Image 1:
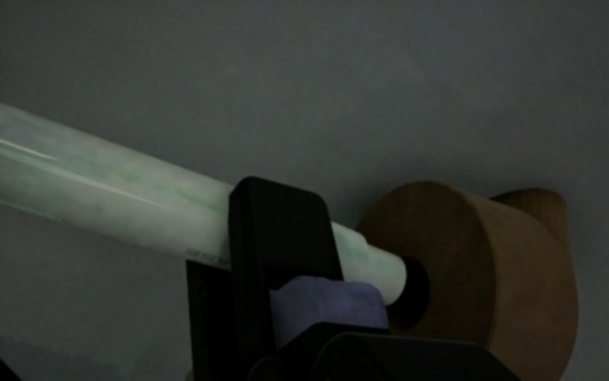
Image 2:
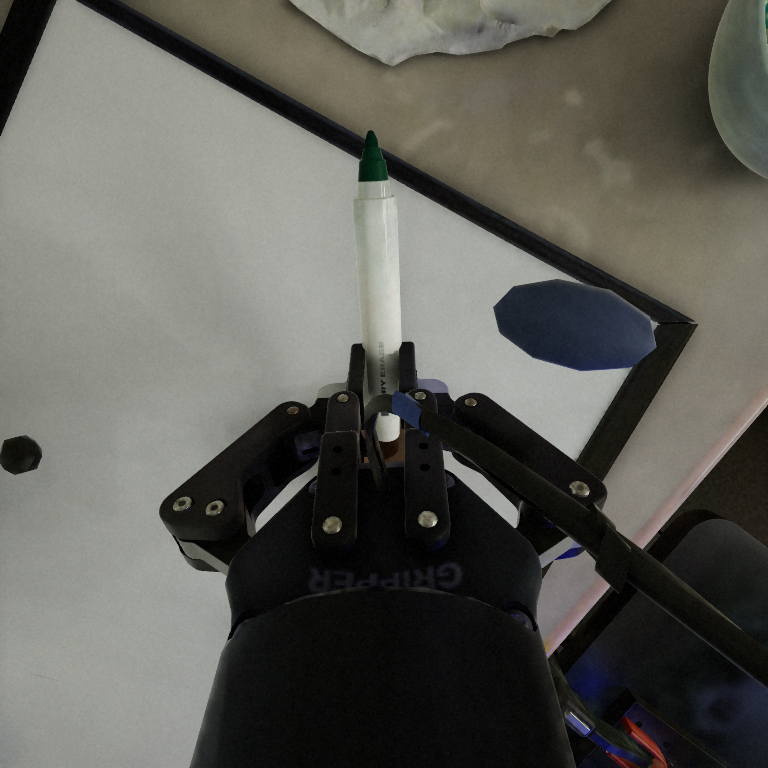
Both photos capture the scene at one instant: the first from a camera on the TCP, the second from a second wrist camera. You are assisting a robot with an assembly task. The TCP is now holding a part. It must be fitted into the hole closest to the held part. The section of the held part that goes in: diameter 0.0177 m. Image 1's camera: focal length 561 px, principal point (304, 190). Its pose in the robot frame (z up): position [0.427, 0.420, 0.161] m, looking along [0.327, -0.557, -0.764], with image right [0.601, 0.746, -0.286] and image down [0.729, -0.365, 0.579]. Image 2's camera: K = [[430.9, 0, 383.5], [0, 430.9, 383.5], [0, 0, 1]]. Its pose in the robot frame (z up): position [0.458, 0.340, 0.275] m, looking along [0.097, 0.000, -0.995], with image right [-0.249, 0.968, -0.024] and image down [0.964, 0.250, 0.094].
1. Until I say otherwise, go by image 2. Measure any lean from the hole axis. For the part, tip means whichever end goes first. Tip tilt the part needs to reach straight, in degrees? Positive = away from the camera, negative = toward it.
+6°
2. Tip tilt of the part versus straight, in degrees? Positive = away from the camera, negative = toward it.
-6°
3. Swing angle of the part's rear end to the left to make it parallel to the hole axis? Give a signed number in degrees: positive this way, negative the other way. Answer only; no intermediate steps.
0
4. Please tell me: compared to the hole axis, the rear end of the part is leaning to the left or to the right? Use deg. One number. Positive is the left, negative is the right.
0
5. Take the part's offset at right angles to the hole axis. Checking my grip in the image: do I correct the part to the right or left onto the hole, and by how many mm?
Left, 4 mm
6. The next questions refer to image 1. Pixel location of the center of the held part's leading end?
(390, 280)
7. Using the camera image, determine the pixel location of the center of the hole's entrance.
(401, 293)
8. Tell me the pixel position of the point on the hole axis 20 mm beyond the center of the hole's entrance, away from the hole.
(342, 281)
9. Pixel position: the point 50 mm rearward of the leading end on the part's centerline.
(212, 222)
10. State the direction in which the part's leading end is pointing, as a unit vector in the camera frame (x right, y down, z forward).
[0.84, 0.32, 0.44]
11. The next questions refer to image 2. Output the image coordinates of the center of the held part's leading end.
(386, 435)
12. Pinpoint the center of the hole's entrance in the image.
(379, 446)
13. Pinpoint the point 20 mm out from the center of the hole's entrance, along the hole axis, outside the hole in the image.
(377, 416)
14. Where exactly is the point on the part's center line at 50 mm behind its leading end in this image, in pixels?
(381, 344)
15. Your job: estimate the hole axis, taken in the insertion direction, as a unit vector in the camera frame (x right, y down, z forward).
[0.05, 0.82, 0.56]
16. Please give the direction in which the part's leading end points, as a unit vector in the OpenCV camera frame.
[0.05, 0.88, 0.47]
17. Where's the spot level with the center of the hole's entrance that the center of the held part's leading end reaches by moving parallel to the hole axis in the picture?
(387, 445)
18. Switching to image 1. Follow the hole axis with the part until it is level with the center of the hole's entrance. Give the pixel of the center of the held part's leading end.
(411, 285)
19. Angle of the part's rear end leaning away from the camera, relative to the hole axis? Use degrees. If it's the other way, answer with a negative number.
4
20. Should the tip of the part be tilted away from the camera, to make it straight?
Yes
